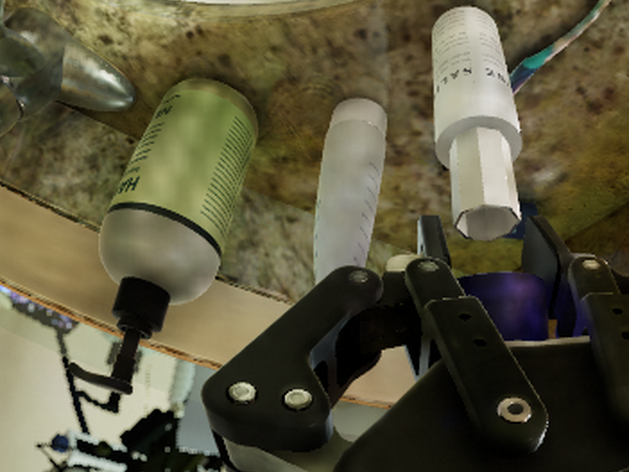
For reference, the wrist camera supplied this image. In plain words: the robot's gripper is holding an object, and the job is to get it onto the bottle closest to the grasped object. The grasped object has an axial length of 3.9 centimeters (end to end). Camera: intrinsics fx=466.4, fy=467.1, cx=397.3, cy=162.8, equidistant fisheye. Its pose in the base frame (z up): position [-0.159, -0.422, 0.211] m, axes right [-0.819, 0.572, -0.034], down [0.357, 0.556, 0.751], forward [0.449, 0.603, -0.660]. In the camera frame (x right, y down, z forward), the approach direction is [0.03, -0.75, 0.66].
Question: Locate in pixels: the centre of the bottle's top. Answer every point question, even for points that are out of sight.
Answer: [487, 223]
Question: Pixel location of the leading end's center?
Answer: [492, 288]
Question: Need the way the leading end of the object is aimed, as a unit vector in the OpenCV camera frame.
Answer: [0.02, -0.85, 0.52]
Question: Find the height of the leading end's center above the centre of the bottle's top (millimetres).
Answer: 23.2 mm
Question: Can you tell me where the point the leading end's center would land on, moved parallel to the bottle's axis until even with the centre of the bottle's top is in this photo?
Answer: [487, 229]
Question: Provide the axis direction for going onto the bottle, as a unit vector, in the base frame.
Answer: [0.00, 0.00, -1.00]
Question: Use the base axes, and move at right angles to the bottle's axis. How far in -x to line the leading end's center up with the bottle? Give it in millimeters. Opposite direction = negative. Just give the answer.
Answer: 1.7
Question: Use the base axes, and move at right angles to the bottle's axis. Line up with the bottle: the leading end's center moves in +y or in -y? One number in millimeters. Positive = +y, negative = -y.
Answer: -3.3
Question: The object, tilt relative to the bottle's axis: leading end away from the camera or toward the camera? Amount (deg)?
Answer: Toward, 10 deg
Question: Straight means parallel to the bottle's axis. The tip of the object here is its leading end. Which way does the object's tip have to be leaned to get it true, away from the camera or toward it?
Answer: Away
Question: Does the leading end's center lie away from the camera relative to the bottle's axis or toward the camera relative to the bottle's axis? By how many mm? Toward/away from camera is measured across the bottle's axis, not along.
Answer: Away, 3.7 mm
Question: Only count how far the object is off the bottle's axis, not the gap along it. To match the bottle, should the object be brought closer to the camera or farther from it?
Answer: Closer
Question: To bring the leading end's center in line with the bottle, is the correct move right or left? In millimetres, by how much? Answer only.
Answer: Right, 0.2 mm
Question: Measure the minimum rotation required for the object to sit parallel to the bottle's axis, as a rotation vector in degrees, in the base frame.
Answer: [8, -5, 0]
